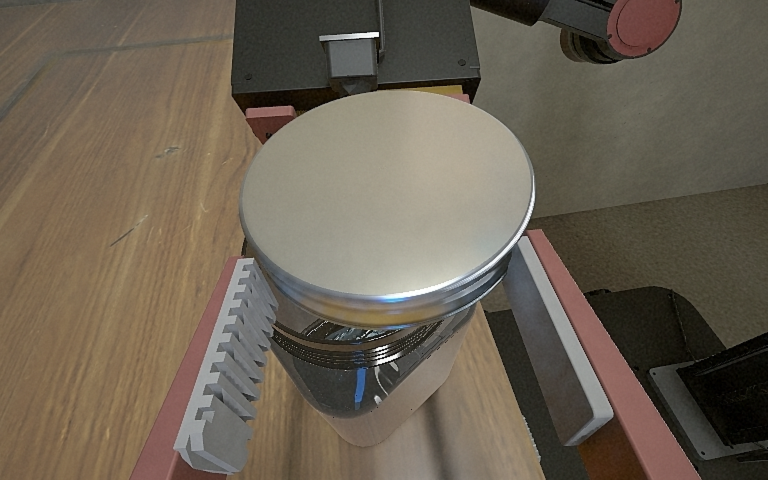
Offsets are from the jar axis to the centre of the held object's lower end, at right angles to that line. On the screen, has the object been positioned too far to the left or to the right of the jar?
It has been positioned too far to the right.
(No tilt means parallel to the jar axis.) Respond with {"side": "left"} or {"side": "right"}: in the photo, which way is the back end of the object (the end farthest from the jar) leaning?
{"side": "left"}
